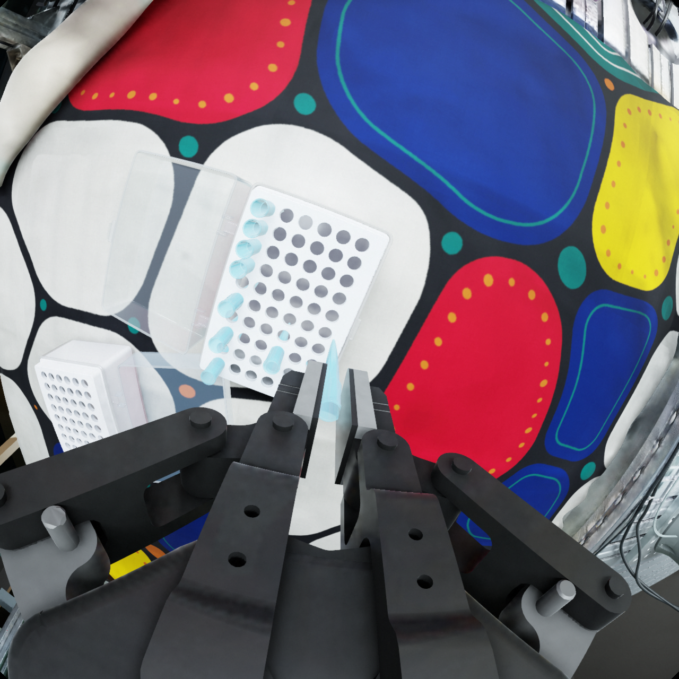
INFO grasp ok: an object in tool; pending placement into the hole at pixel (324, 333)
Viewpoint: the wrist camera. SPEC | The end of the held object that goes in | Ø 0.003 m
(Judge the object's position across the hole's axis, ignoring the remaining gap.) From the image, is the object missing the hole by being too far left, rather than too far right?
No

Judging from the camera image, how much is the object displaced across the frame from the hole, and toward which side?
5.1 mm toward the right

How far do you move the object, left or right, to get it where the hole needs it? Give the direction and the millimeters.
5.1 mm left

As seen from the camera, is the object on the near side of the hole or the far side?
far

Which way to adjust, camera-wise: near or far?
Near.
